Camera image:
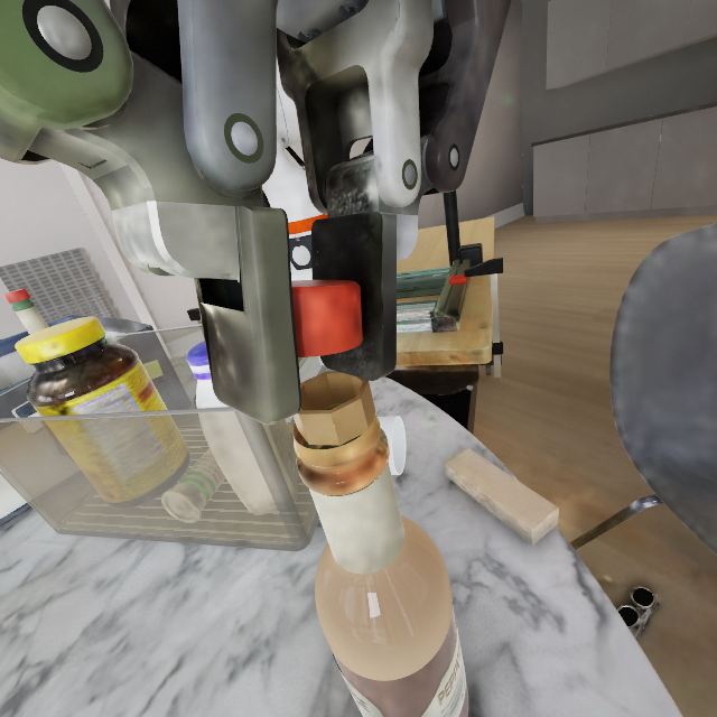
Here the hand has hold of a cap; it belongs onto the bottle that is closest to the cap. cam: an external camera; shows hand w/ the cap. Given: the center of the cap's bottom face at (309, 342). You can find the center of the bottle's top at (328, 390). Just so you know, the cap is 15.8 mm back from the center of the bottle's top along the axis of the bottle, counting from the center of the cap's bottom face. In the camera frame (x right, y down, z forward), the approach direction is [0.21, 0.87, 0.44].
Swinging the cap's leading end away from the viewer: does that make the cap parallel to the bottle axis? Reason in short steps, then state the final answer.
If it were straight, the cap would be seen about 68° from end-on
It's seen about 77° from end-on
Its rear end leans 77 - 68 = 9° away from the viewer, so its leading end points toward the viewer
Final answer: yes
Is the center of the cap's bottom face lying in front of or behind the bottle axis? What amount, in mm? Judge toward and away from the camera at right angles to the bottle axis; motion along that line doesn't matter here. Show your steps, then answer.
Leading end at (309, 342), bottle at (328, 390)
Gap along the axis ≈ 15.8 mm
Pushed straight on, it lands at (326, 400)
Its miss has a component of 9.6 px toward the viewer
Scale that way ≈ 2.04 px/mm
Offset = 9.6 / 2.04 = 4.7 mm
Final answer: 4.7 mm in front
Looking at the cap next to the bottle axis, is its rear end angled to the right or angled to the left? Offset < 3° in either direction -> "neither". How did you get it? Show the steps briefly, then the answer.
Leading end at (309, 342)
10 mm back along its center line: (306, 297)
If it were straight, that would be at (296, 300)
The difference has a component of 10.5 px to the right
At about 4.69 px/mm, that's 10.5 / 4.69 = 2.2 mm
Its rear end leans asin(2.2 / 10) = 13° that way, so its leading end points to the left
Final answer: right
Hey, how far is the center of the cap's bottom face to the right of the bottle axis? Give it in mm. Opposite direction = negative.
-1.1
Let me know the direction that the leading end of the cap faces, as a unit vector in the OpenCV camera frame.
[0.02, 0.96, 0.27]
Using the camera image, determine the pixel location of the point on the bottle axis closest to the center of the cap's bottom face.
(311, 334)
